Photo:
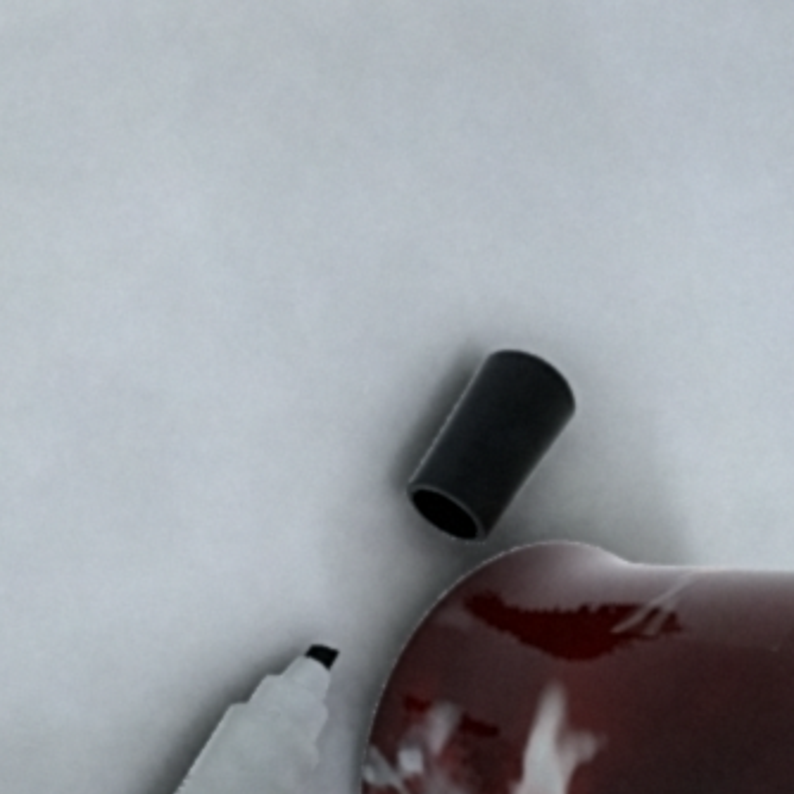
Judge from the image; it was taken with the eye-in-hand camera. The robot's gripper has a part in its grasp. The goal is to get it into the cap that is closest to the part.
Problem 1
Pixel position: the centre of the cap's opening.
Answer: [445, 513]
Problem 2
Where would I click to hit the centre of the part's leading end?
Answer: [330, 645]
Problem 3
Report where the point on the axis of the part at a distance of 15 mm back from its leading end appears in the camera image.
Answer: [288, 715]
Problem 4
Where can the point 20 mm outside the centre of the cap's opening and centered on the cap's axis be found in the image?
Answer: [384, 604]
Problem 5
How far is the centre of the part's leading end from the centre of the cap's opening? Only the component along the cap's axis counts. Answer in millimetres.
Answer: 30.1 mm
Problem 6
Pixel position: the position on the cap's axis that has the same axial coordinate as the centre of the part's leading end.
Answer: [351, 652]
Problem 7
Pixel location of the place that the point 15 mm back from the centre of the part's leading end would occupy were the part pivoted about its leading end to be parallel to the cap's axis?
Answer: [279, 717]
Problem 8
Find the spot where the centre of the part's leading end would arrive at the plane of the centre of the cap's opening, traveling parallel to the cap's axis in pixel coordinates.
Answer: [423, 510]
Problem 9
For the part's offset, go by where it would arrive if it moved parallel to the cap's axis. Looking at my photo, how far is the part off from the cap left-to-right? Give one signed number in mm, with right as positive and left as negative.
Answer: -3.5 mm
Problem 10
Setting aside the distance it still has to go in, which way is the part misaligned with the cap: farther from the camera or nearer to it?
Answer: Farther
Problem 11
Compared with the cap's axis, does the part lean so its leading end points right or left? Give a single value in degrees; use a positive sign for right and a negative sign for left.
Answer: -4
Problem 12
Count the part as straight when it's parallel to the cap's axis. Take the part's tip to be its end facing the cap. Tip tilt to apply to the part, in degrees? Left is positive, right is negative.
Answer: -4°
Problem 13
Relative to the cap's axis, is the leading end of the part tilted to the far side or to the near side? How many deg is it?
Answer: 15° to the far side
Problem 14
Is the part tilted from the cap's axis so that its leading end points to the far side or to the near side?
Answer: far side
